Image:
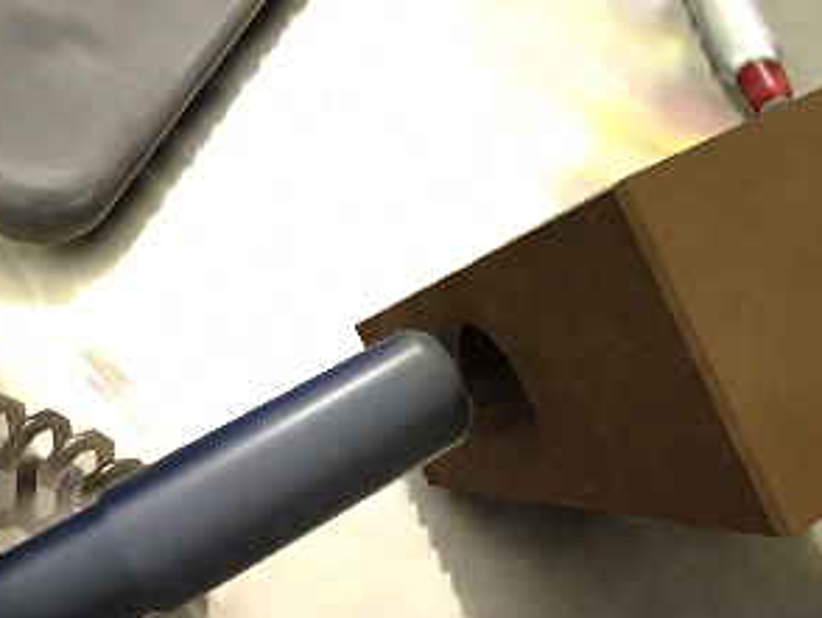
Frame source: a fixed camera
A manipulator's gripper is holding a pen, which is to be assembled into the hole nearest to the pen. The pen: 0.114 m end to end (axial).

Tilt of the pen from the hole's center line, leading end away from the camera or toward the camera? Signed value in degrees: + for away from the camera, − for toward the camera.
-3

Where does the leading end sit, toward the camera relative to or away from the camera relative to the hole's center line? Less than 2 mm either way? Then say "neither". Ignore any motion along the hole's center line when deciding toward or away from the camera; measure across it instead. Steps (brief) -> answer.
Leading end at (449, 375), hole at (498, 395)
Gap along the axis ≈ 2.5 mm
Pushed straight in, it lands at (469, 365)
Its miss has a component of 12.3 px away from the camera
Scale that way ≈ 3.14 px/mm
Offset = 12.3 / 3.14 = 3.9 mm
Answer: away

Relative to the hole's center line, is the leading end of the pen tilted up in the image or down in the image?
up
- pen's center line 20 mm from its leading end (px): (275, 473)
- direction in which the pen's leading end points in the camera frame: [0.85, -0.45, 0.28]
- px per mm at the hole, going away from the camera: 3.3
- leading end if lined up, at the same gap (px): (477, 406)
